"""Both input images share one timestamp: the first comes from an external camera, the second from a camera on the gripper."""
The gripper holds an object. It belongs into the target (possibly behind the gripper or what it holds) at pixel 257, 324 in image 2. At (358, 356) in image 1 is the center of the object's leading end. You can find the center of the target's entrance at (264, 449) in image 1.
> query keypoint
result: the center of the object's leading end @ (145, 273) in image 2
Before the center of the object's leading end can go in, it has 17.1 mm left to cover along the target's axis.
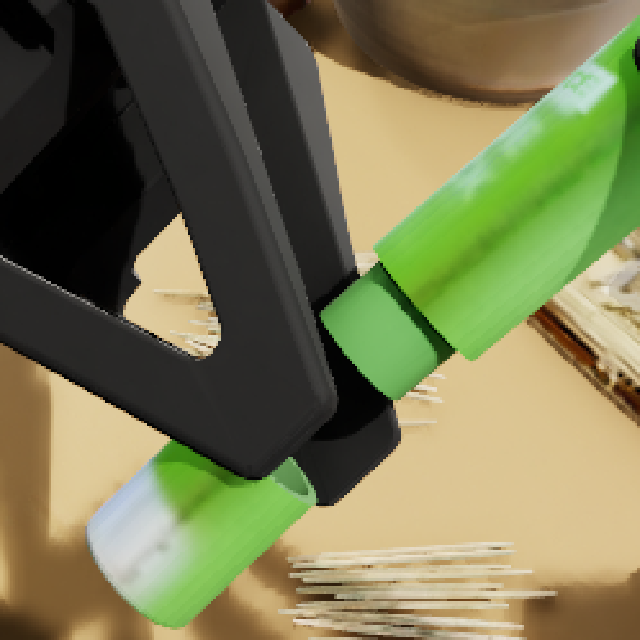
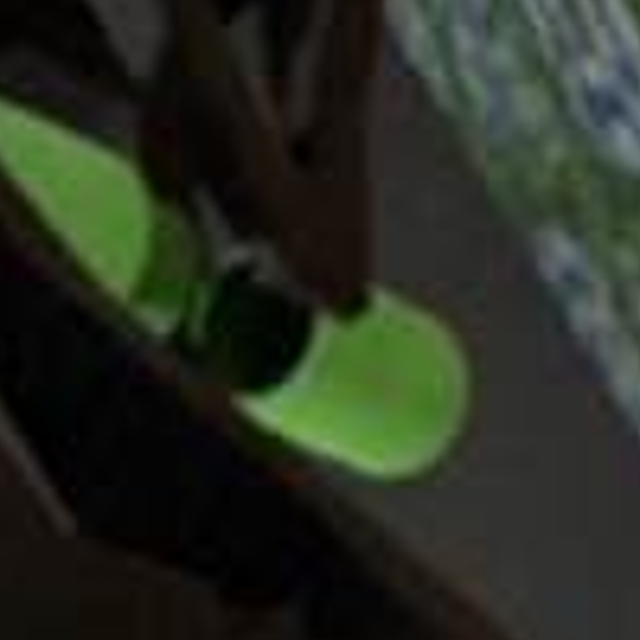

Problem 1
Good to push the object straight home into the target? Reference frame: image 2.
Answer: No. Swing the object's rear end 2.1° toward the top of the picture and 3.7° to the far side, pivoting on its leading end. Then slide it straight in.
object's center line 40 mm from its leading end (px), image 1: (616, 139)
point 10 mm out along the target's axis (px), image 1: (319, 396)
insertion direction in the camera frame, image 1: [-0.69, 0.69, 0.22]
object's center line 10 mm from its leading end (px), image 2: (79, 244)
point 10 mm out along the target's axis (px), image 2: (194, 293)
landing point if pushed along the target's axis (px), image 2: (254, 327)
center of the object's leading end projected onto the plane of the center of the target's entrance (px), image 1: (263, 449)
